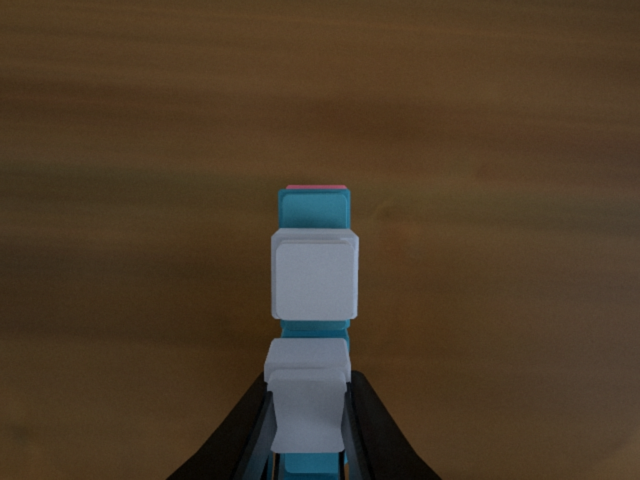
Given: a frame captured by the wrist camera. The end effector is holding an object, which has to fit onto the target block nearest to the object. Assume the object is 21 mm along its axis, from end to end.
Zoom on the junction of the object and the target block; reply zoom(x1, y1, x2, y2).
zoom(90, 110, 460, 480)
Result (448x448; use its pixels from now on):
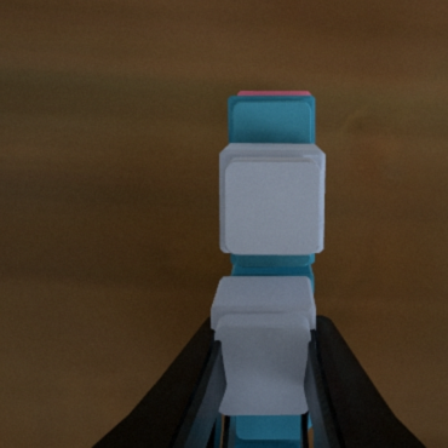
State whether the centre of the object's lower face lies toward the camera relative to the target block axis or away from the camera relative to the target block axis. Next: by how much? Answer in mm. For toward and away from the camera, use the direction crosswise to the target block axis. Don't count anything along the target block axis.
Toward, 12.3 mm
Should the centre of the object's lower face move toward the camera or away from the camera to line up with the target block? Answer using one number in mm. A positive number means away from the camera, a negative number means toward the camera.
12.3
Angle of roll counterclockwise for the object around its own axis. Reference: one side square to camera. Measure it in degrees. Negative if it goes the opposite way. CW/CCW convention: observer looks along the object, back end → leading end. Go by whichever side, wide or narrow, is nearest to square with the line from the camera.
3
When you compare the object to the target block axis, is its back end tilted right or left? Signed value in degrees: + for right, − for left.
-1
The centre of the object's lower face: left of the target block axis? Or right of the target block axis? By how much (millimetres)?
Left, 1.6 mm
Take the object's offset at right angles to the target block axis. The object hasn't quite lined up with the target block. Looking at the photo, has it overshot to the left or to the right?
It has overshot to the left.
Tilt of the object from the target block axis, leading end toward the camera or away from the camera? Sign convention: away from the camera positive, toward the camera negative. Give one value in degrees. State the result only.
0
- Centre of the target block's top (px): (271, 365)
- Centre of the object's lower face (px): (265, 318)
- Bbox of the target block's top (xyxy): [233, 288, 310, 440]
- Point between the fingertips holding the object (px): (264, 343)
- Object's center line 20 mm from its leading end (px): (262, 369)
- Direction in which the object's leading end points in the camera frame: [0.00, -0.12, 0.99]
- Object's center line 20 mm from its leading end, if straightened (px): (263, 369)
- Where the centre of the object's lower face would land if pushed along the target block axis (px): (265, 315)
